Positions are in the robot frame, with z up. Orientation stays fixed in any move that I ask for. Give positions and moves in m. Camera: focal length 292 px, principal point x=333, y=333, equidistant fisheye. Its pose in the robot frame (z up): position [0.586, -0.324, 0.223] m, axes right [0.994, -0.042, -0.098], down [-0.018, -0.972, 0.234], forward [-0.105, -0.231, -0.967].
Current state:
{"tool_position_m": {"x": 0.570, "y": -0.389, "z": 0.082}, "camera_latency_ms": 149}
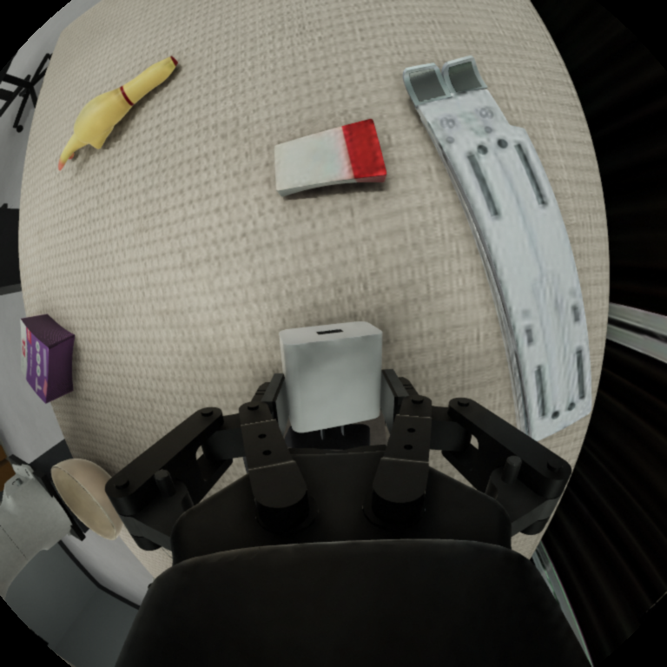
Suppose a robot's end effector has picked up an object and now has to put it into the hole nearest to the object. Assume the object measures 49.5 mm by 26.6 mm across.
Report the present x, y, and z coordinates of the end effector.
{"x": 0.570, "y": -0.389, "z": 0.082}
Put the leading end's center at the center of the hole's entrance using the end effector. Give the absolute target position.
{"x": 0.566, "y": -0.390, "z": 0.080}
